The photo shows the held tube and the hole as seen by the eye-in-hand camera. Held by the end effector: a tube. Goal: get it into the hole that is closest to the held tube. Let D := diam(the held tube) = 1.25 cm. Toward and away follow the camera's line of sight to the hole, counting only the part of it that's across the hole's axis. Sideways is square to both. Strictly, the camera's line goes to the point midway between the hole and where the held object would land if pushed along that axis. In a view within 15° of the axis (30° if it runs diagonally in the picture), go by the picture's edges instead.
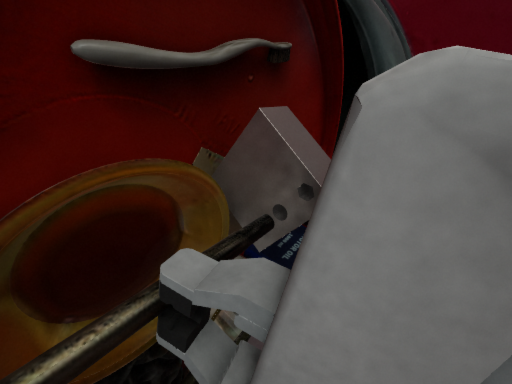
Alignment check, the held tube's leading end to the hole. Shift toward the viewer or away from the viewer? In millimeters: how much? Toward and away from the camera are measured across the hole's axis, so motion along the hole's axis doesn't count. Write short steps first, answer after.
Leading end at (268, 221), hole at (279, 212)
Gap along the axis ≈ 19.8 mm
Pushed straight in, it lands at (283, 211)
Its miss has a component of 4.0 px toward the viewer
Scale that way ≈ 1.02 px/mm
Offset = 4.0 / 1.02 = 3.9 mm
=> Away, 3.9 mm

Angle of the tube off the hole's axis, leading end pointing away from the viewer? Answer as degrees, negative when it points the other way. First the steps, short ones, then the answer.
If it were straight, the tube would be seen about 45° from end-on
It's seen about 46° from end-on
Its back end leans 46 - 45 = 1° away from the viewer, so its leading end points toward the viewer
=> -1

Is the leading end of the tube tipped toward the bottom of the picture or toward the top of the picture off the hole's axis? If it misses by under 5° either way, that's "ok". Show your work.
Leading end at (268, 221)
50 mm back along its center line: (211, 260)
If it were straight, that would be at (212, 258)
The difference has a component of 0.9 px toward the bottom of the picture
At about 1.92 px/mm, that's 0.9 / 1.92 = 0.5 mm
Its back end leans asin(0.5 / 50) = 1° that way, so its leading end points toward the top of the picture
=> ok
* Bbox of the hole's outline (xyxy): [272, 204, 287, 220]
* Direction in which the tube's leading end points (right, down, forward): [0.63, -0.32, 0.71]
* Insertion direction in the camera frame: [0.62, -0.30, 0.72]
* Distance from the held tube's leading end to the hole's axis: 4.0 mm
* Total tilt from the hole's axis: 1°
